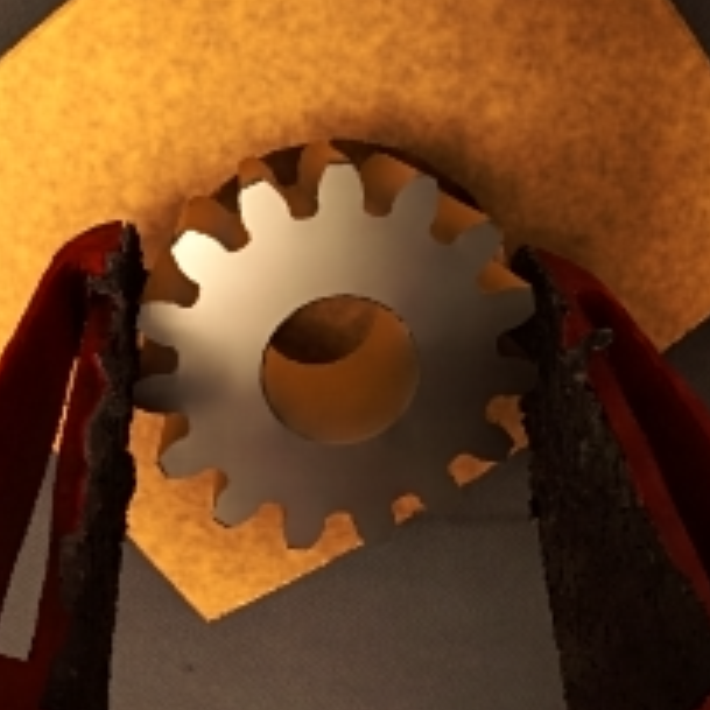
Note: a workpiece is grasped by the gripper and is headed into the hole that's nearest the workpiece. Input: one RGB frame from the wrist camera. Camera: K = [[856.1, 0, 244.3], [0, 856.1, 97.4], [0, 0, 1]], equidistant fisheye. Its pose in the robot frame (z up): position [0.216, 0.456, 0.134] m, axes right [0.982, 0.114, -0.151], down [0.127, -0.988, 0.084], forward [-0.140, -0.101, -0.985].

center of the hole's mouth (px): x=339, y=310
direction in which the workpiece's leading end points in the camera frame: [-0.01, -0.02, 1.00]
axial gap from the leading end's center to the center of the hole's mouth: 4.3 mm
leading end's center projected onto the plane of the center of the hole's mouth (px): x=319, y=296

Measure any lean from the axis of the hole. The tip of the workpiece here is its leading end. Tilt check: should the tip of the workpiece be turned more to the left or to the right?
right

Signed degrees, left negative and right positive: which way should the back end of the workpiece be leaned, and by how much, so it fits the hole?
-9°

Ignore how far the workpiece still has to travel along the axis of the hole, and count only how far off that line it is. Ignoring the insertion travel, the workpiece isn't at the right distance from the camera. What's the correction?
Move it farther from the camera.

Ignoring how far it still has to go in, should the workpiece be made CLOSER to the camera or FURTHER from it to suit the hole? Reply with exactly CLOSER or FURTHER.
FURTHER

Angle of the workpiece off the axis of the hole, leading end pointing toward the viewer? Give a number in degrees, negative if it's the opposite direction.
-5

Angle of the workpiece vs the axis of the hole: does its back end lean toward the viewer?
yes

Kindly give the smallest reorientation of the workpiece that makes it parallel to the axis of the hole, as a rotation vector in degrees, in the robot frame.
[5, -9, 0]

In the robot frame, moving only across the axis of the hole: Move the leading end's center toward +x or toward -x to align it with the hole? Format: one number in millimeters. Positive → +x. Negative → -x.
2.9

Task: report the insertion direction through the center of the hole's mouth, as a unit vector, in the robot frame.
[0.00, 0.00, -1.00]
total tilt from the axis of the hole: 10 deg
